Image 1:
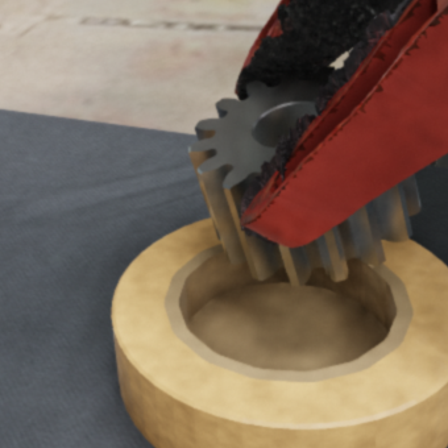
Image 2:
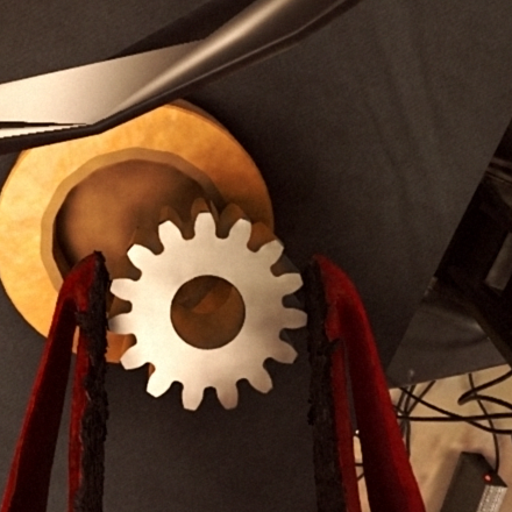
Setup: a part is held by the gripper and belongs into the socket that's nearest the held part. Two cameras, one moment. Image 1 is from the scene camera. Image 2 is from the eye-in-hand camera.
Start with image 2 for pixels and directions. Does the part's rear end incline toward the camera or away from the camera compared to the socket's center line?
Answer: toward
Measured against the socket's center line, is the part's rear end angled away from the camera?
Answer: no
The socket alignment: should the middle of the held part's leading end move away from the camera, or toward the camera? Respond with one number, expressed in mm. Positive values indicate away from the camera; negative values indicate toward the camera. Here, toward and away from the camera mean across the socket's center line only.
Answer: -10.8
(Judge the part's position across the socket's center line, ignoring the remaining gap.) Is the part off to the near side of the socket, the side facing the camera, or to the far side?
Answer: far
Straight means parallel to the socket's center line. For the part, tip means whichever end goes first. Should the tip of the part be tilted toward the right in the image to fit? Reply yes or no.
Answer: no
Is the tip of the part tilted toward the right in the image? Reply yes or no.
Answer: yes
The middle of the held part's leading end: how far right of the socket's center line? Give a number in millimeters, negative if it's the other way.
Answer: 13.4
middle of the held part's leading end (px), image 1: [315, 218]
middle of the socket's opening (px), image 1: [284, 300]
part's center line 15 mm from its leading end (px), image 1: [301, 163]
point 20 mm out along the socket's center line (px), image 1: [284, 219]
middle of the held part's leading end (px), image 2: [201, 282]
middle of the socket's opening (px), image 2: [137, 240]
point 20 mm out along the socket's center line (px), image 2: [141, 274]
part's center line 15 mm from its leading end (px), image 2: [205, 299]
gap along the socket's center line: 10.1 mm
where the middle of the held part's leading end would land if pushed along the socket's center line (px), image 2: [196, 265]
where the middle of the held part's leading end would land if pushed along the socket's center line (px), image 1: [315, 256]
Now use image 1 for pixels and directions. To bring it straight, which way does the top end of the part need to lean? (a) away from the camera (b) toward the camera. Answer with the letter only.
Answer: a
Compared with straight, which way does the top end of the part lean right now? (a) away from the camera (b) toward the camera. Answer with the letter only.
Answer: b
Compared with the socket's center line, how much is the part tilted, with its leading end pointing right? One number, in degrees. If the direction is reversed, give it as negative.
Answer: 12.0
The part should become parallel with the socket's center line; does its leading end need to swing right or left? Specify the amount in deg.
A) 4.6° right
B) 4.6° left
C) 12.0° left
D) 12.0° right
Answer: C
